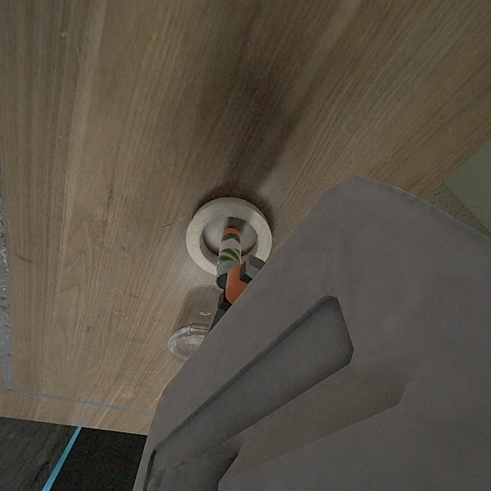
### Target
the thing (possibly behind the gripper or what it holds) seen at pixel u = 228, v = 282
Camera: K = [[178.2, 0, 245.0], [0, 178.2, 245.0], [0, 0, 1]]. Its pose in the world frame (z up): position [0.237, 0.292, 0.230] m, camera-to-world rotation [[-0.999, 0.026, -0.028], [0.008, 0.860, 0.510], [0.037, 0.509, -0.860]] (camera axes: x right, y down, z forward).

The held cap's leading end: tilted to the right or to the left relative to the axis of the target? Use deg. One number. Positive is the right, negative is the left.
+2
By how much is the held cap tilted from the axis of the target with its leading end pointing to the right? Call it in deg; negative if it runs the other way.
+2
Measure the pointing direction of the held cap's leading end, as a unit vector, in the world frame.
[-0.03, 0.03, -1.00]
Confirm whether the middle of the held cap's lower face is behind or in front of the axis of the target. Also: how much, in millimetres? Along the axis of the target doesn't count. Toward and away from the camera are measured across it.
14.3 mm in front
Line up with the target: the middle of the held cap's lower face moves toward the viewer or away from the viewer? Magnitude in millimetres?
14.3 mm away
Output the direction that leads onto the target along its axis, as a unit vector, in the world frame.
[0.00, 0.00, -1.00]
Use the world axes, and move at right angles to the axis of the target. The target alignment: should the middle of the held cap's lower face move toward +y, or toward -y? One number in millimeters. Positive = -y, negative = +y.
-13.6
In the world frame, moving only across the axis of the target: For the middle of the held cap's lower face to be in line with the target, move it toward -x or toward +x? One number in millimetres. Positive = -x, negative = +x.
-14.0
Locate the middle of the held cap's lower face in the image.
[242, 275]
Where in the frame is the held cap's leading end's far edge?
[241, 287]
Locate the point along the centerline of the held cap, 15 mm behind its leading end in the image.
[242, 287]
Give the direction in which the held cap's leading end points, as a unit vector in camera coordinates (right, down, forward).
[0.00, -0.48, 0.88]
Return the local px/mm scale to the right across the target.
1.0
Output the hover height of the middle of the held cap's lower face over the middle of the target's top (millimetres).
7.4
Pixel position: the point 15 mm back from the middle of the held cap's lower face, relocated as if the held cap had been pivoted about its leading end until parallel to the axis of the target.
[242, 287]
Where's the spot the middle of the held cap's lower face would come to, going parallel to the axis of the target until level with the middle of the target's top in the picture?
[242, 270]
